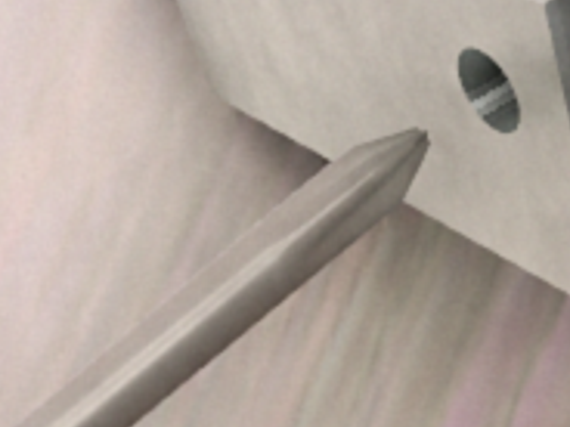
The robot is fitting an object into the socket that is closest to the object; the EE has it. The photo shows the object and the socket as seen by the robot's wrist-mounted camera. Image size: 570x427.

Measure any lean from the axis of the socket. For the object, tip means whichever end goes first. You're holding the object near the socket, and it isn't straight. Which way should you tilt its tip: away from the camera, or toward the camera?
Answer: toward

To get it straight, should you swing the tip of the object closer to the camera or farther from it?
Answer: closer

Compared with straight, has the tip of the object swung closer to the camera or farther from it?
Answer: farther

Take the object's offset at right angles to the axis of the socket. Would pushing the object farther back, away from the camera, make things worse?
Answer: Yes

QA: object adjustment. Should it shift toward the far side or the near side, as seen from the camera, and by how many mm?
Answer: Near side, 5.4 mm

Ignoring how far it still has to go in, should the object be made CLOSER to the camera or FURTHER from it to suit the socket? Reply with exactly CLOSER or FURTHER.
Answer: CLOSER

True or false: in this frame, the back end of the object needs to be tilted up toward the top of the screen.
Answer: True

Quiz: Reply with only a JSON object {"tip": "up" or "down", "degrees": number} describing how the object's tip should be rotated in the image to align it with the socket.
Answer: {"tip": "down", "degrees": 10}
